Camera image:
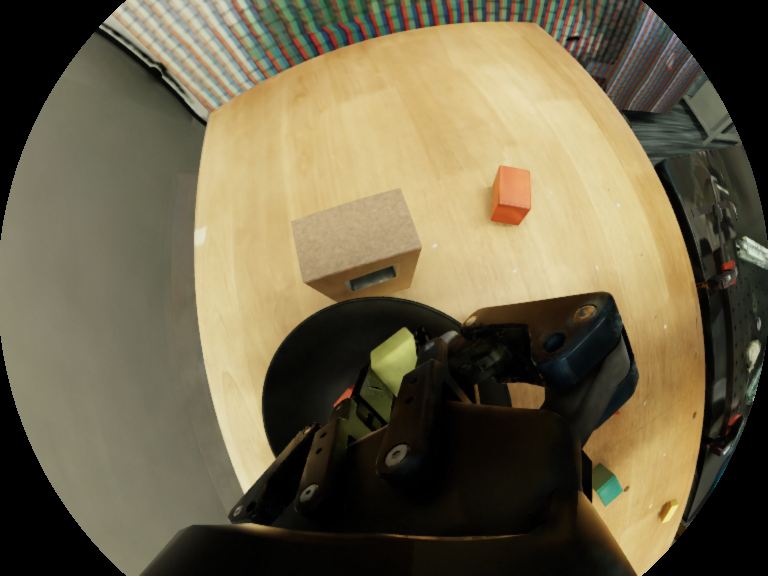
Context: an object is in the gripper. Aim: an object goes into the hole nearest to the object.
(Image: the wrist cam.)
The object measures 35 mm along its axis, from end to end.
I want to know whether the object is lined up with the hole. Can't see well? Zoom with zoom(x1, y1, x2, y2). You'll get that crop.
zoom(280, 230, 470, 420)
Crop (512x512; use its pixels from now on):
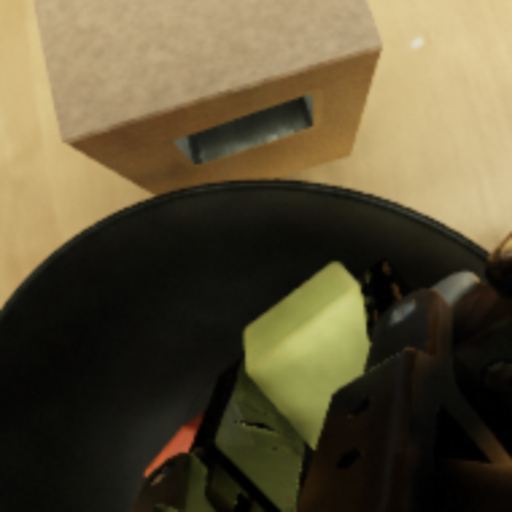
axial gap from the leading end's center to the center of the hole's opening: 39.0 mm
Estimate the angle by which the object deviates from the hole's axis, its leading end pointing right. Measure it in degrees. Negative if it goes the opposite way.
-24
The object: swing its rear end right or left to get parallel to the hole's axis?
left
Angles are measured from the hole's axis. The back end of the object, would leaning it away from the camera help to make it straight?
No
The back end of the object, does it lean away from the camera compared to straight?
Yes
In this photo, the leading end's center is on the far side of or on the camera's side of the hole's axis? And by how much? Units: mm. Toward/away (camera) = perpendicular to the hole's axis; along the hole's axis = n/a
Can't tell exactly from this view: probably between 3.0 mm to the camera's side and 8.0 mm to the far side. I'd look again from closer, or from another side.
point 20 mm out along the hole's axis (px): [273, 221]
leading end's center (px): [292, 310]
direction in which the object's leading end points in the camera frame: [-0.64, -0.77, -0.08]
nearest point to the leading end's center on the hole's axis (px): [299, 308]
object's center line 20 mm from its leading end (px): [351, 376]
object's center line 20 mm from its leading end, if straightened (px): [319, 400]
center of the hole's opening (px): [248, 133]
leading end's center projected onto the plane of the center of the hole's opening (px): [241, 135]
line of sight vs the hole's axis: 77°
